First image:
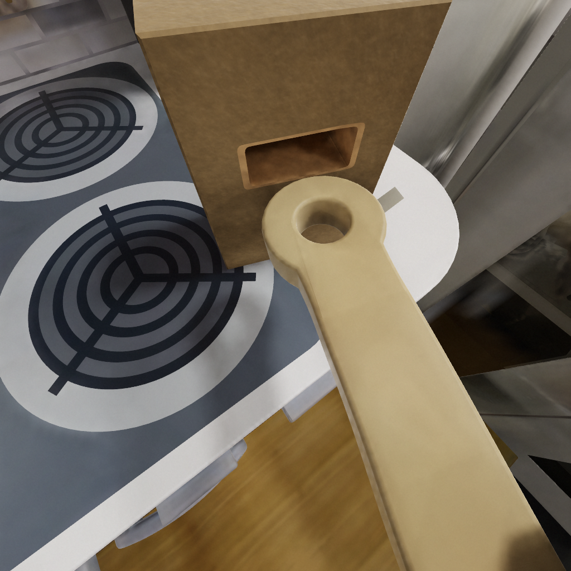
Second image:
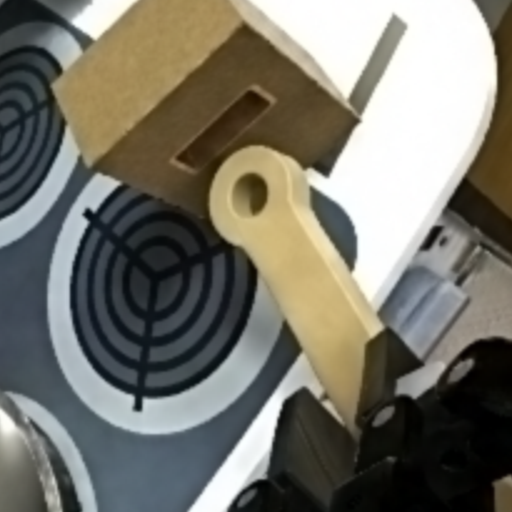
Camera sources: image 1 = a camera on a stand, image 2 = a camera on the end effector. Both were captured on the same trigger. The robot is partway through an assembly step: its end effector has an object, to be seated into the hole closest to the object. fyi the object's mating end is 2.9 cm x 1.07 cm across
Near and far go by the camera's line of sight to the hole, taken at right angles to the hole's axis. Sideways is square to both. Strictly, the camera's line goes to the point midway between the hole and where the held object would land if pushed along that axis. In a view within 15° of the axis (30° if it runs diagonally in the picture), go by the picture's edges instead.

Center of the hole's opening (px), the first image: (301, 157)
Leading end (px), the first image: (303, 191)
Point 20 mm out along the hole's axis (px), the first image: (326, 210)
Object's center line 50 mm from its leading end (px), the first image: (383, 374)
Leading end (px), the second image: (236, 162)
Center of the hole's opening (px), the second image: (223, 131)
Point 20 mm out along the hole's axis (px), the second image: (253, 179)
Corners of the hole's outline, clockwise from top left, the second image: (172, 158), (250, 87), (272, 104), (197, 171)
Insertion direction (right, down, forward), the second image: [-0.44, -0.67, 0.60]
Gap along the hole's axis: 9.6 mm
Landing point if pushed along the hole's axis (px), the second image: (222, 139)
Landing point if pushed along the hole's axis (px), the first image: (292, 168)

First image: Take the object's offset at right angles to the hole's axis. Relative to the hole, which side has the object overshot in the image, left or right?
Left

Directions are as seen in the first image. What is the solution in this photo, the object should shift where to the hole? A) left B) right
B

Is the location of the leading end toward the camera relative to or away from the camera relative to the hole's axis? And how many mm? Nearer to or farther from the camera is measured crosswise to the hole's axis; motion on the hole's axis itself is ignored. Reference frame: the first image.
Away, 1.7 mm

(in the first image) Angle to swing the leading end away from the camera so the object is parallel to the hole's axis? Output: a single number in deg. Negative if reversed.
-1

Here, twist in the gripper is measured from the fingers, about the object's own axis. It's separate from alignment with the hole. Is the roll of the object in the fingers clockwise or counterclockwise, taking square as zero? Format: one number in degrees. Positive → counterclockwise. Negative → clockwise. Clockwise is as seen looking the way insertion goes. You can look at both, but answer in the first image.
4

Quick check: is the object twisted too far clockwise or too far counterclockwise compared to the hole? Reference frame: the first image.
counterclockwise

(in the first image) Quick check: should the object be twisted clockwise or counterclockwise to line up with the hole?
clockwise
